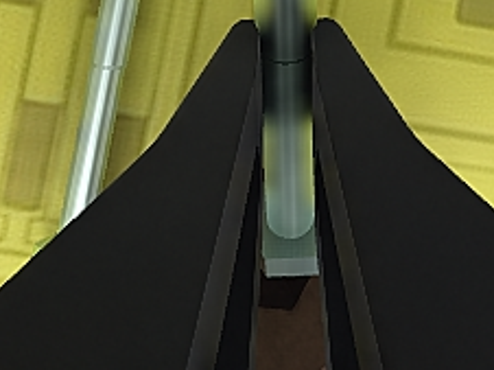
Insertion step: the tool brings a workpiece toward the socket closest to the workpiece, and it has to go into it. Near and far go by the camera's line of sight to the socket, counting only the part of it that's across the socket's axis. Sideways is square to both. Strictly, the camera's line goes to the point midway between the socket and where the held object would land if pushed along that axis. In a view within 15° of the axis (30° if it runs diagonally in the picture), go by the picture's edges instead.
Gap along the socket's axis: 10.7 mm
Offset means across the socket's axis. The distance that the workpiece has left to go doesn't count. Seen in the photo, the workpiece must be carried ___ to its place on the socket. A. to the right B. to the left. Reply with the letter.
B
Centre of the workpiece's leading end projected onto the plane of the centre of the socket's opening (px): [273, 275]
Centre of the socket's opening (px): [266, 263]
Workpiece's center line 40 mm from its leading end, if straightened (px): [369, 59]
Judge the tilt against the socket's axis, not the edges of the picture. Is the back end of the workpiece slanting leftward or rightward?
It slants leftward.
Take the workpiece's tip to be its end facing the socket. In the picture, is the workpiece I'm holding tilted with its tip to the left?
No
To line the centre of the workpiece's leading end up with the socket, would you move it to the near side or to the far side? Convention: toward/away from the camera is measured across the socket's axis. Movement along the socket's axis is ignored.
Far side
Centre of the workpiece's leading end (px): [290, 237]
